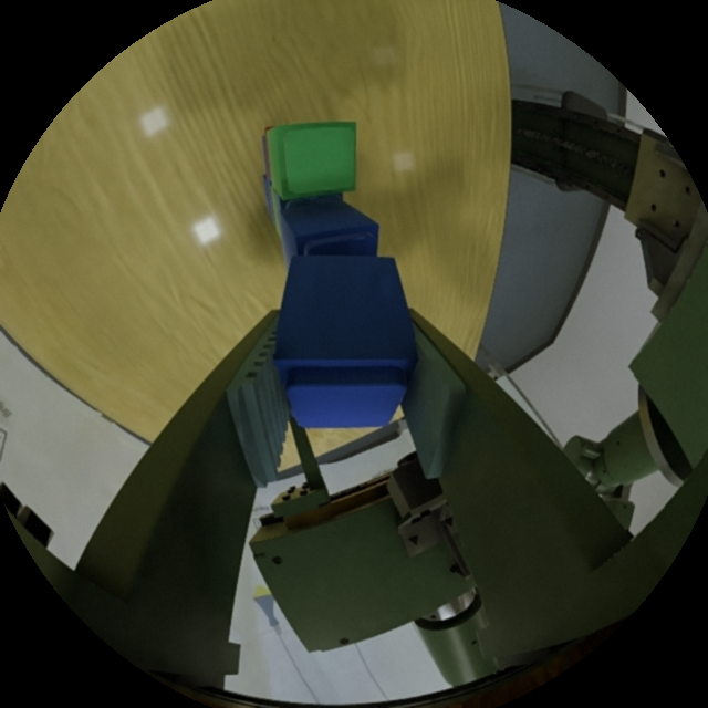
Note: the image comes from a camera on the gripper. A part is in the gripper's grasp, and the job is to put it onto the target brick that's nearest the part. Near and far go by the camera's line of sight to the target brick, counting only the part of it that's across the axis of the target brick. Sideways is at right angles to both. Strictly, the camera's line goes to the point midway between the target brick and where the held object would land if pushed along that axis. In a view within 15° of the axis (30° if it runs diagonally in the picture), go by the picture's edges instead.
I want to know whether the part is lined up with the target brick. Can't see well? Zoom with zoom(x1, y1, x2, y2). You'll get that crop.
zoom(240, 170, 510, 440)
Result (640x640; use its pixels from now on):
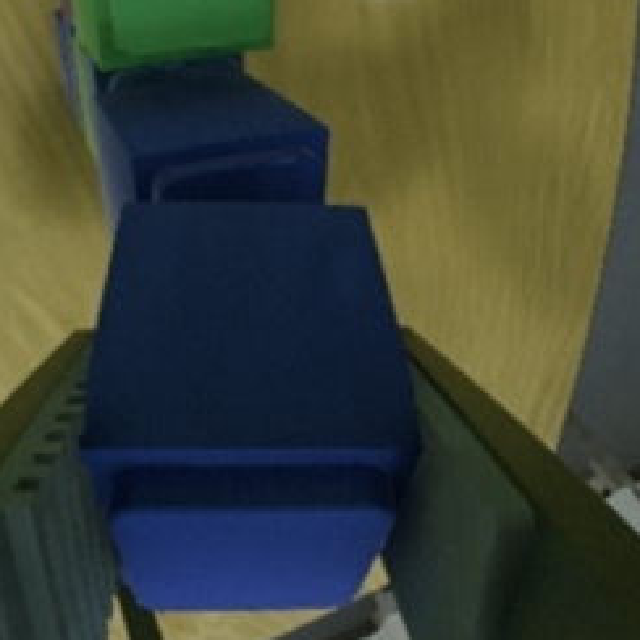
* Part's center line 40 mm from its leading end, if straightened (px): [373, 497]
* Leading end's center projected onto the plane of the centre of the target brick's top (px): [220, 260]
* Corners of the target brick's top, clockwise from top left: [156, 180], [329, 153], [320, 294], [172, 329]
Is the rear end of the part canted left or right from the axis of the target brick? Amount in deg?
Left, 20°
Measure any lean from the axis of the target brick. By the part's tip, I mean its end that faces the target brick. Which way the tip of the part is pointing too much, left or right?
It points too much to the right.
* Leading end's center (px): [241, 291]
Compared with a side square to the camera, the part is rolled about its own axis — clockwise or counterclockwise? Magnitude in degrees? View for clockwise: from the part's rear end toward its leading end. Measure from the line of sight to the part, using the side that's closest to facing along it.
Clockwise, 3°
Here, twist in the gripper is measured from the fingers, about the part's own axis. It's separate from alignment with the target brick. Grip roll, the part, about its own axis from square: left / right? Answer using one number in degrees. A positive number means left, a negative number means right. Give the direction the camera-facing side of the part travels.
-1
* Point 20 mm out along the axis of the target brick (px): [299, 312]
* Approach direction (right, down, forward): [-0.38, -0.69, 0.62]
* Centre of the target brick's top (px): [247, 243]
